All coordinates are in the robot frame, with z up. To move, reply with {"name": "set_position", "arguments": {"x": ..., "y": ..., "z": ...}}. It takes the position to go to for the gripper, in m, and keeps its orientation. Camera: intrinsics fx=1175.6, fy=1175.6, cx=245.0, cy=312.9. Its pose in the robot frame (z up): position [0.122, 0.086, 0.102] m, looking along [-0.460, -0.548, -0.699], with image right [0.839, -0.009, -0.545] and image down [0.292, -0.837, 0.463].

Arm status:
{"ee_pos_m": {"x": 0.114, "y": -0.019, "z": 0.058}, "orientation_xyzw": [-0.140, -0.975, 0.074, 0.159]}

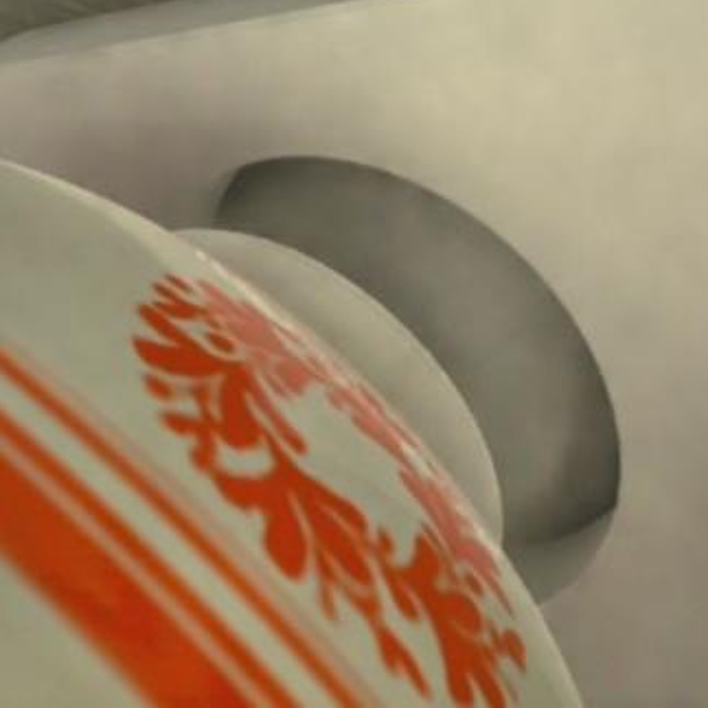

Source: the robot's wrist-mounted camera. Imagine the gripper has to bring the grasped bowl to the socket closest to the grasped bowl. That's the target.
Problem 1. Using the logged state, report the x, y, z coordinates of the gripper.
{"x": 0.114, "y": -0.019, "z": 0.058}

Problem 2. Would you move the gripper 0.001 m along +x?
{"name": "set_position", "arguments": {"x": 0.115, "y": -0.019, "z": 0.058}}

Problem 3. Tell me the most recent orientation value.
[-0.140, -0.975, 0.074, 0.159]
